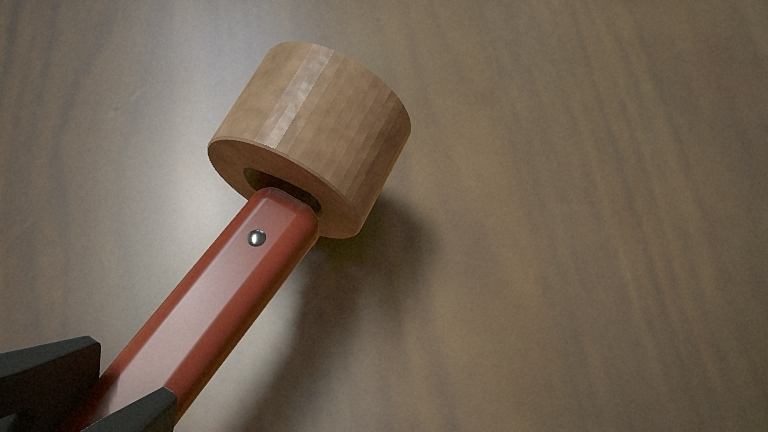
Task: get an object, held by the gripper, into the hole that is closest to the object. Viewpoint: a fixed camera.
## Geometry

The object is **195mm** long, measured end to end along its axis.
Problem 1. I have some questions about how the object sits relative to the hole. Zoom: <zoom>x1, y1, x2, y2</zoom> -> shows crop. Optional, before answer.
<zoom>80, 72, 440, 432</zoom>
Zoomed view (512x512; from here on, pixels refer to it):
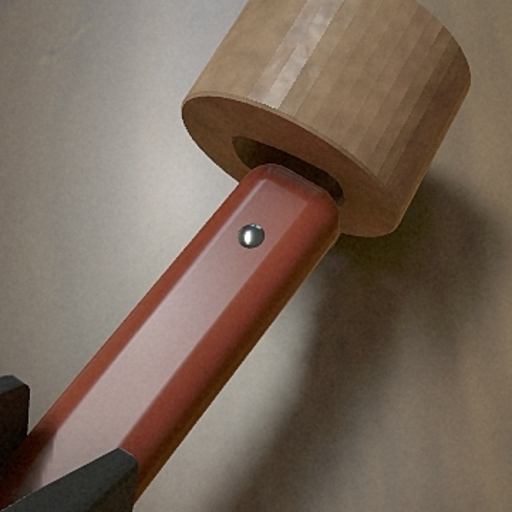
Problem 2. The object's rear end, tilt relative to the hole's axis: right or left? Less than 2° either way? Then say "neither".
Left
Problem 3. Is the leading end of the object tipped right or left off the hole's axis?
Right
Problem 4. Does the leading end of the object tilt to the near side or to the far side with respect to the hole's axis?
Far side
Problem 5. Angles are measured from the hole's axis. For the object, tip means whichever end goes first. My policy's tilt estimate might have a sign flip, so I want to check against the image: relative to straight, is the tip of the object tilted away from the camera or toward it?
The tip is tilted away from the camera.
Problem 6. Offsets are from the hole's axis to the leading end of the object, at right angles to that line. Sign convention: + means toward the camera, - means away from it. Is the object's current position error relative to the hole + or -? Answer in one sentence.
The error is +.
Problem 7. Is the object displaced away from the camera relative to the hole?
No
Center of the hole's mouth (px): [288, 171]
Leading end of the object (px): [308, 186]
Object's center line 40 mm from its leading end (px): [147, 388]
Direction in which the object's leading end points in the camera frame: [0.53, -0.74, 0.42]
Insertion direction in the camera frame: [0.43, -0.83, 0.37]
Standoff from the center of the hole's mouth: 1.3 mm
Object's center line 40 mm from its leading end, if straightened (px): [179, 410]
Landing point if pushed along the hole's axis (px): [311, 180]
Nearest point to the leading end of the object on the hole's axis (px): [284, 177]
